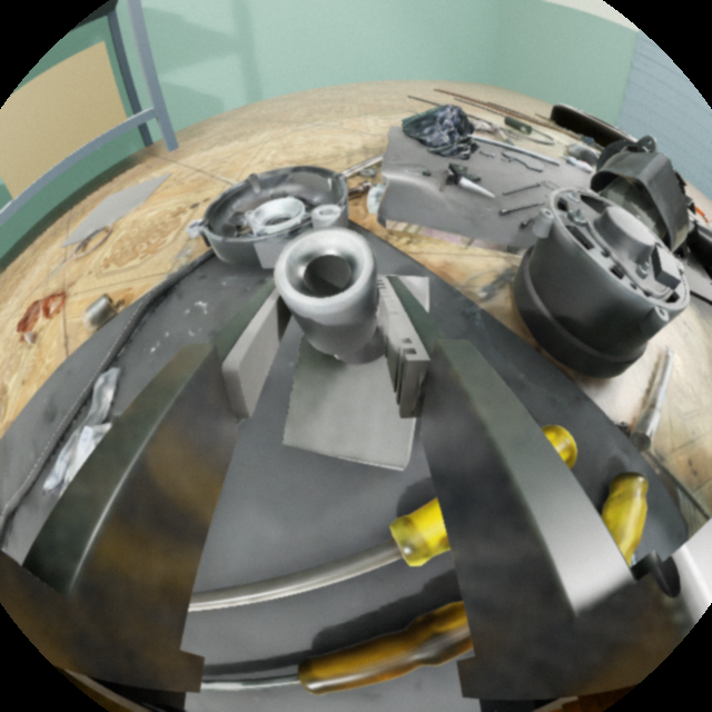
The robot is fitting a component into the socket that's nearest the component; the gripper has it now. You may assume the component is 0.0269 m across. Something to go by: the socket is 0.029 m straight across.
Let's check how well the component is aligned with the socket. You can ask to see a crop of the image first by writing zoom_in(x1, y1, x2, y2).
zoom_in(220, 220, 430, 430)
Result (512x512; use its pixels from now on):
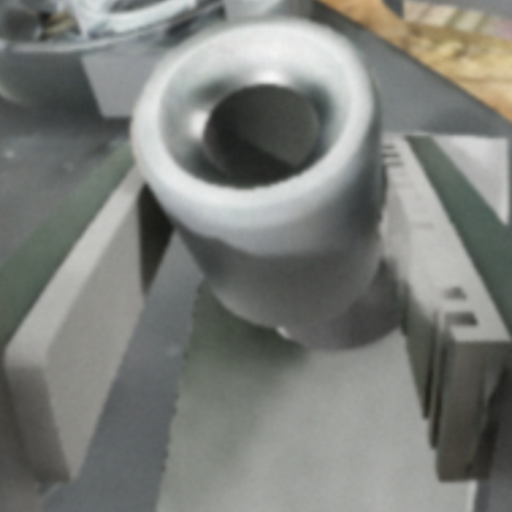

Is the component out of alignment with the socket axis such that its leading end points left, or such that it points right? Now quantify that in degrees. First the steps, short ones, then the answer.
Leading end at (290, 241)
30 mm back along its center line: (259, 127)
If it were straight, that would be at (214, 144)
The difference has a component of 43.0 px right
At about 8.65 px/mm, that's 43.0 / 8.65 = 5.0 mm
Its back end leans asin(5.0 / 30) = 10° that way, so its leading end points left
=> Left, 10 deg

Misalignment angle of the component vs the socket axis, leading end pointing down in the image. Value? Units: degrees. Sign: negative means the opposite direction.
3
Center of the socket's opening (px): (339, 259)
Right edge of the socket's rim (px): (432, 252)
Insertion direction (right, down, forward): [0.23, 0.24, 0.94]
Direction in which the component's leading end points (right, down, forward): [0.06, 0.30, 0.95]
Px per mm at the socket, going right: 6.3
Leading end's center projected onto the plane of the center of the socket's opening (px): (306, 261)
